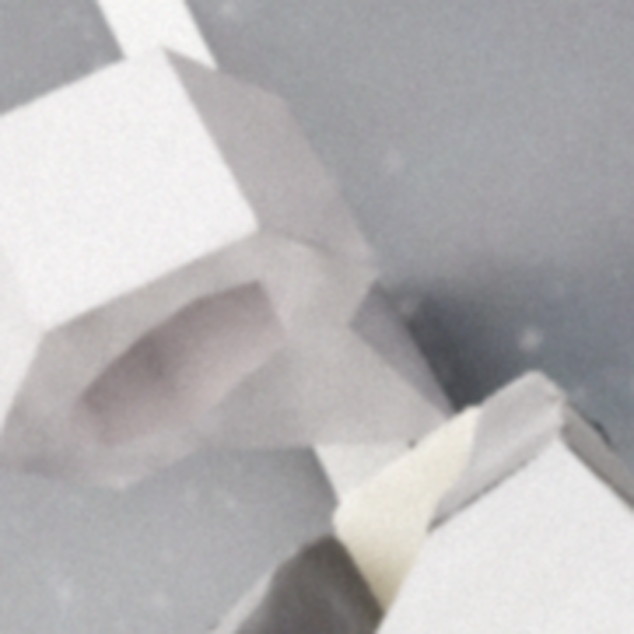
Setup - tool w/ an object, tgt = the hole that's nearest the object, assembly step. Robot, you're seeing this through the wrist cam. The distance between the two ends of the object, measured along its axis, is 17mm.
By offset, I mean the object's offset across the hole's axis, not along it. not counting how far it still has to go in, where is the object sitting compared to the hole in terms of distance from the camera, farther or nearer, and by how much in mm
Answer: nearer, 3 mm

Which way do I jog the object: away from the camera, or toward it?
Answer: away

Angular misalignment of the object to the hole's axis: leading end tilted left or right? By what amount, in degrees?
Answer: Left, 3°

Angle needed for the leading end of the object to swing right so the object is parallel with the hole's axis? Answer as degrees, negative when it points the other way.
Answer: 3

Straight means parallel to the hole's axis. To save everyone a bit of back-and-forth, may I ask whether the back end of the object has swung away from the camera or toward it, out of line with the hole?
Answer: Away

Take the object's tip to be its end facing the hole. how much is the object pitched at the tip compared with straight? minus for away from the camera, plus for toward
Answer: +13°
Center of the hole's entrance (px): (184, 367)
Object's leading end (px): (415, 451)
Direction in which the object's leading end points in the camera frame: [-0.52, -0.82, 0.26]
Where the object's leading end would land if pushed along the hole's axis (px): (316, 275)
